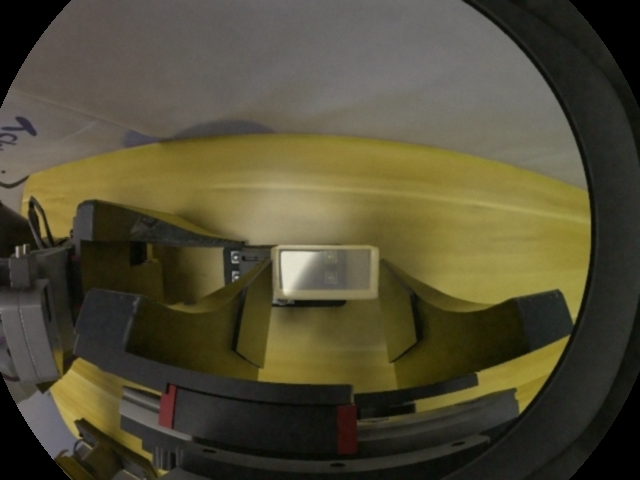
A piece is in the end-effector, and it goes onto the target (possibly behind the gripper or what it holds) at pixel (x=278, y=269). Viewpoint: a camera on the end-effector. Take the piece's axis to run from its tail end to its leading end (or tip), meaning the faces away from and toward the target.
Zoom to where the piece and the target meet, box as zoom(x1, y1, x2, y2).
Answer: zoom(140, 110, 470, 440)
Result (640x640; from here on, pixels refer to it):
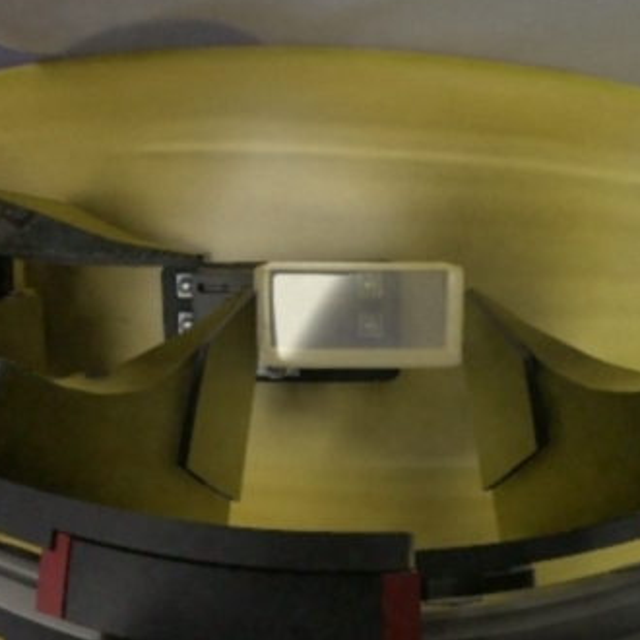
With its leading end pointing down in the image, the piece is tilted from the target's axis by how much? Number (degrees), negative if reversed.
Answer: 0
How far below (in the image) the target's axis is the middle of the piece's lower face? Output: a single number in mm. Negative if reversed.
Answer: -1.6
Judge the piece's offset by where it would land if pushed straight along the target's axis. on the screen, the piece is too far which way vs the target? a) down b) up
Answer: b
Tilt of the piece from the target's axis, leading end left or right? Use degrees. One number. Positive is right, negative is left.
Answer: 0
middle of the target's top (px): (269, 310)
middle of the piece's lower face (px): (358, 307)
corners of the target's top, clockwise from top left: (188, 271), (352, 270), (353, 348), (192, 346)
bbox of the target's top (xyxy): [188, 270, 353, 348]
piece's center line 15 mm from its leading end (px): (358, 313)
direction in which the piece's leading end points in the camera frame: [0.01, -0.02, 1.00]
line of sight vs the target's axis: 13°
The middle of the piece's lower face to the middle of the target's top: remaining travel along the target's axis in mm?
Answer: Hard to tell from nearly end-on: roughly 0 to 16 mm. A look from the side would settle it.
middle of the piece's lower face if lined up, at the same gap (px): (267, 311)
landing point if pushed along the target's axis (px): (357, 306)
